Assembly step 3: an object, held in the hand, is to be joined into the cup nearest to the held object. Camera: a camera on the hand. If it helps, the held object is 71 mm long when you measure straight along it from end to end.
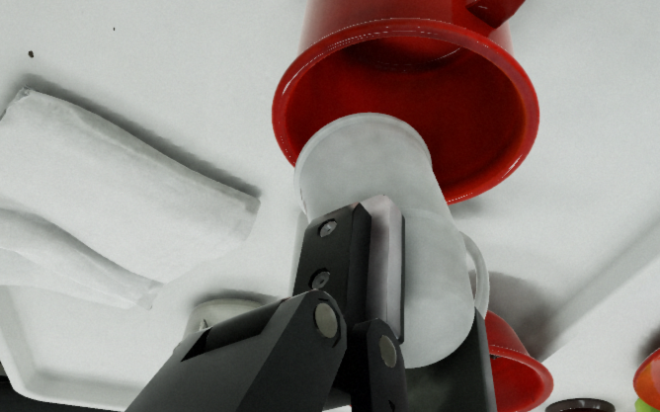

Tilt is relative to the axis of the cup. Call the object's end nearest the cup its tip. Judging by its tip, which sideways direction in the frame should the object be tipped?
Right
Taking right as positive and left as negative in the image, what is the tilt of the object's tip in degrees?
-13°
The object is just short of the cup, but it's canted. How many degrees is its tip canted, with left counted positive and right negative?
+13°
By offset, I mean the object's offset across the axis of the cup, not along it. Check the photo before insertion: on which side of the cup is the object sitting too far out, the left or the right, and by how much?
The left, 12.9 mm
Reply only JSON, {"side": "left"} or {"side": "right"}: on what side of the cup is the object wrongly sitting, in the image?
{"side": "left"}
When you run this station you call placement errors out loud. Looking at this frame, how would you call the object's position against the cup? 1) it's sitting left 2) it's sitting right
1
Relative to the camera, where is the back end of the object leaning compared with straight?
Toward the camera
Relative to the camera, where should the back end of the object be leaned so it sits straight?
Away from the camera
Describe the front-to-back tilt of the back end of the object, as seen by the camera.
Leaning toward the camera
